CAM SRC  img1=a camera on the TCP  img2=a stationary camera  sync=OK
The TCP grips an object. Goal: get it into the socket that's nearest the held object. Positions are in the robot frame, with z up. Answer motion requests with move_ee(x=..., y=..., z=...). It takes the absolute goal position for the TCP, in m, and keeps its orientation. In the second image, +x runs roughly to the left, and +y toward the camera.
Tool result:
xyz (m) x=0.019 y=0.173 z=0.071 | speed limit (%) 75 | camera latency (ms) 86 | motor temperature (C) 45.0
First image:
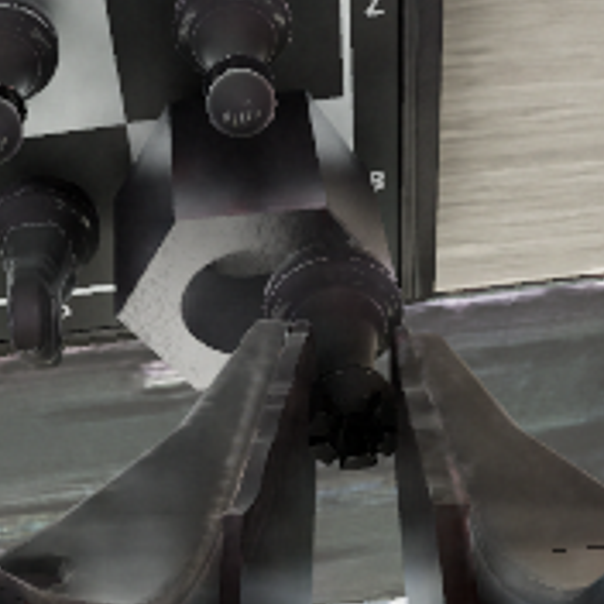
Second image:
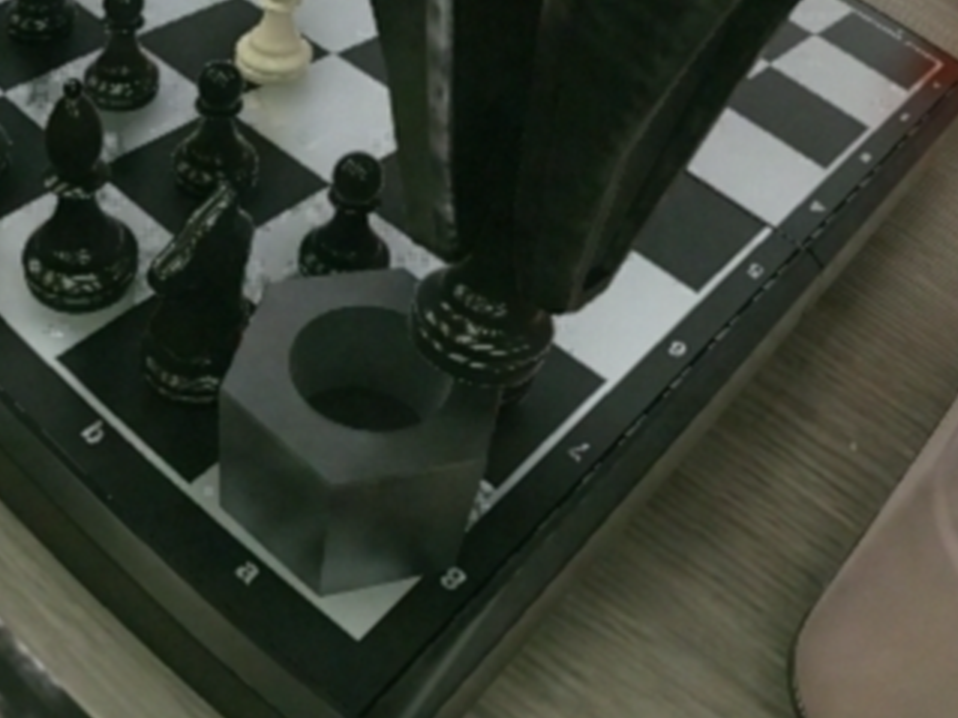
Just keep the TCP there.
move_ee(x=0.019, y=0.173, z=0.071)

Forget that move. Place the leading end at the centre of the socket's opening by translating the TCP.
move_ee(x=0.031, y=0.175, z=0.064)

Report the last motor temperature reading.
45.0 C
